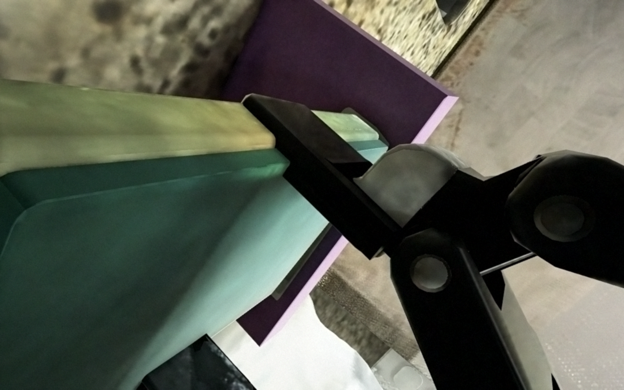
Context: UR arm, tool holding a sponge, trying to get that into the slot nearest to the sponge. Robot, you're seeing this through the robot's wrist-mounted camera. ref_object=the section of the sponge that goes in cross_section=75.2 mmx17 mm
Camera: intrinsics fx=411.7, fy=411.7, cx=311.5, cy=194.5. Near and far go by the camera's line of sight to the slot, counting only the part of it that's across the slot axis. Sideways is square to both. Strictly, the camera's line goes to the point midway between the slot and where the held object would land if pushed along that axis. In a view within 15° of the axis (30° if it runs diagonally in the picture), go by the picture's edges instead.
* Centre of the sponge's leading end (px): (309, 211)
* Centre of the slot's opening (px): (308, 212)
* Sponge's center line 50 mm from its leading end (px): (228, 246)
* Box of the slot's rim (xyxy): [248, 113, 385, 295]
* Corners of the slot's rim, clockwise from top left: (343, 113), (385, 147), (279, 295), (248, 263)
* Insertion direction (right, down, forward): [0.50, -0.17, 0.85]
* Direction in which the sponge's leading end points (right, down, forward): [0.41, -0.14, 0.90]
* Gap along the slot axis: 7.0 mm
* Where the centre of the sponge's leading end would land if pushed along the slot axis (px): (319, 207)
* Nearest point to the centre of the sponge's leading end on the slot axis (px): (298, 216)

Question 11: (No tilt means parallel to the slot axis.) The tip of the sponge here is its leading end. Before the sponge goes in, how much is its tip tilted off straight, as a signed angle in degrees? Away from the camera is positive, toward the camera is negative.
+7°

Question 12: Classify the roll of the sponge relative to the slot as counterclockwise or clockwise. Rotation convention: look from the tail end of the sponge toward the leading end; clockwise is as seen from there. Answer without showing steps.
Clockwise

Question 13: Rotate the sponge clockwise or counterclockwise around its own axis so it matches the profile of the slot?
Counterclockwise

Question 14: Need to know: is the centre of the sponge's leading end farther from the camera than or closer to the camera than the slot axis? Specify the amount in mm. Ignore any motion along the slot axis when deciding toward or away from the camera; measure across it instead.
Closer, 5.4 mm

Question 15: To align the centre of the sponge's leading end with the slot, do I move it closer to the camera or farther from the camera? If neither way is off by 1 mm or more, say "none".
Farther
